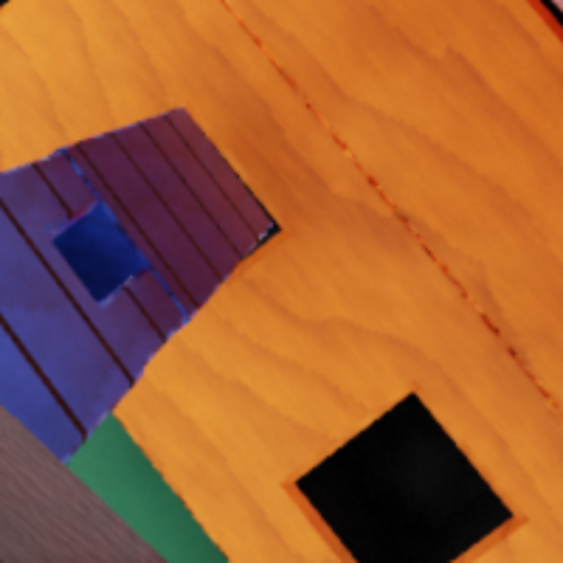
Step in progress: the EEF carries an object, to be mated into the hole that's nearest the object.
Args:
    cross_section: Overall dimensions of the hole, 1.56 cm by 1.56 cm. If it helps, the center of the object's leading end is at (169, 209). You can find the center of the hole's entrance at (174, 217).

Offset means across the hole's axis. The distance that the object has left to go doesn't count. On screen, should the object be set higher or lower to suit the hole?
lower
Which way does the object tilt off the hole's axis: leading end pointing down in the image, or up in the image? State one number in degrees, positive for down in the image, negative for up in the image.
1
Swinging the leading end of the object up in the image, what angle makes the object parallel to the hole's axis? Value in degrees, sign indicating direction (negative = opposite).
1
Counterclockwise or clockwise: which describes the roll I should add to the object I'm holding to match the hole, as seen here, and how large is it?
Counterclockwise, 2°.
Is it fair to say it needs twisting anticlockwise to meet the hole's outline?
Yes
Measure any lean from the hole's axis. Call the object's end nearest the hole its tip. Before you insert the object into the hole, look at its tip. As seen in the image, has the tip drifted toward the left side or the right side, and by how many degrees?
The left side, 2 degrees
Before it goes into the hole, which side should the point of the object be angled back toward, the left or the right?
It should be angled back toward the right.
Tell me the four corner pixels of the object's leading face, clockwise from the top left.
(67, 193), (183, 105), (274, 225), (156, 313)
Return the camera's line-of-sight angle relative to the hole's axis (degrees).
11°
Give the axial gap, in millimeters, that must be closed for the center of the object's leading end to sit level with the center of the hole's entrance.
Can't tell exactly from nearly end-on: probably 2 to 24 mm. A side view would settle it.
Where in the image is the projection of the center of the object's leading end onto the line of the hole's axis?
(147, 236)
